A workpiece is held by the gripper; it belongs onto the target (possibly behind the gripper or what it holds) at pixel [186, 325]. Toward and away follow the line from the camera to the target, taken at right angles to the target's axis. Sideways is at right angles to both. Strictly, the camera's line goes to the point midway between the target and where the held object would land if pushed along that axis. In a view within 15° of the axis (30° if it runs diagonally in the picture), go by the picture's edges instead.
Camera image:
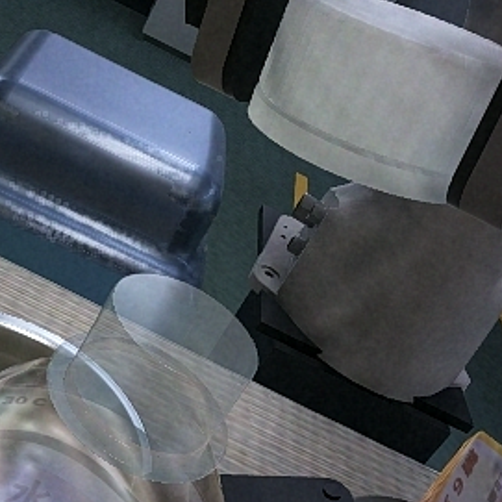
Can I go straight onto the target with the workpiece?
Not yet. Swing the workpiece's rear end 9° to the right, pivoting on its bottom. Shift the workpiece 7.2 mm to the left and 2.8 mm further from the camera. Then guide it straight on.
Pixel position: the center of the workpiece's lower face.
(361, 147)
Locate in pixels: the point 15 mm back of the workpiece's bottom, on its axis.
(411, 34)
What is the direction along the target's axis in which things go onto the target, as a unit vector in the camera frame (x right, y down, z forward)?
[-0.42, 0.78, 0.46]
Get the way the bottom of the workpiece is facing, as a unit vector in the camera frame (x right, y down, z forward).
[-0.28, 0.85, 0.44]
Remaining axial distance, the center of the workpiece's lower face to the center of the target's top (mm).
37.5 mm
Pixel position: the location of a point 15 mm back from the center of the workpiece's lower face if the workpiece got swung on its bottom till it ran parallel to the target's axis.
(429, 43)
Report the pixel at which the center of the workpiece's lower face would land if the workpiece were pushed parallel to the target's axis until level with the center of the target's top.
(222, 359)
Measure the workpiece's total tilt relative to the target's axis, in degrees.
9°
